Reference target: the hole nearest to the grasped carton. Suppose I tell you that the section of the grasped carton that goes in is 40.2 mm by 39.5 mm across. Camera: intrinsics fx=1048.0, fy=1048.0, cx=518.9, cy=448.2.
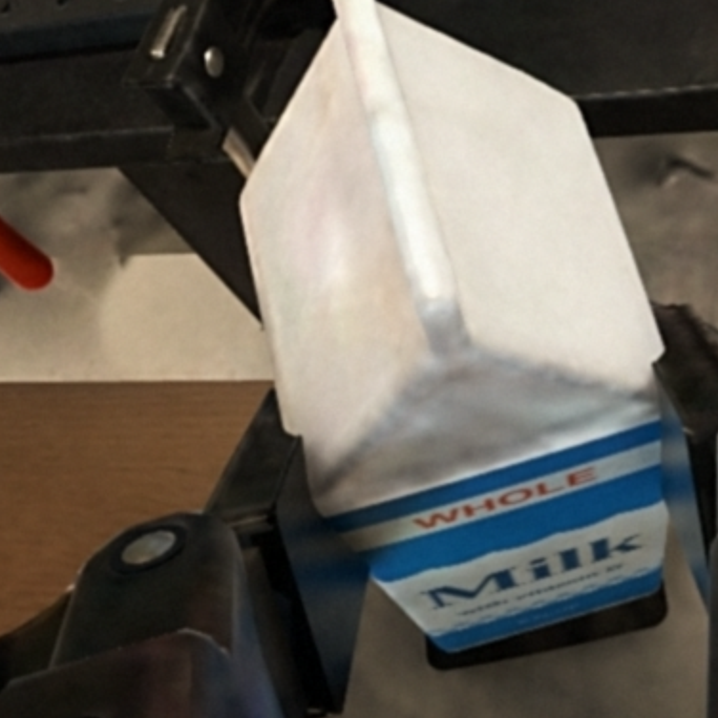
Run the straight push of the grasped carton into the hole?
No. Swing the grasped carton's top 10° to the left and 6° toward the top of the picture, pivoting on its lower end. Roll it 7° clockwise, as seen from its top. Then push it straight in.
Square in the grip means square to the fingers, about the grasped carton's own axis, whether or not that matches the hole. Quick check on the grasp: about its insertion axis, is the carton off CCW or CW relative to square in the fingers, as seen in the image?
CCW
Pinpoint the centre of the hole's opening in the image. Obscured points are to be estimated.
(532, 532)
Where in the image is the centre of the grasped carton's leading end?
(522, 516)
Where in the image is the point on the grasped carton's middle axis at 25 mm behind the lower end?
(504, 466)
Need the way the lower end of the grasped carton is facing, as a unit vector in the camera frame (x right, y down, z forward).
[0.11, 0.36, 0.93]
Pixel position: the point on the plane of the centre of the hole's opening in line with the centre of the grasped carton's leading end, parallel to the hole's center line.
(532, 530)
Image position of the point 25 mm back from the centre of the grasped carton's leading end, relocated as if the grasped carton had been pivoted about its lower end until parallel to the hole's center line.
(475, 453)
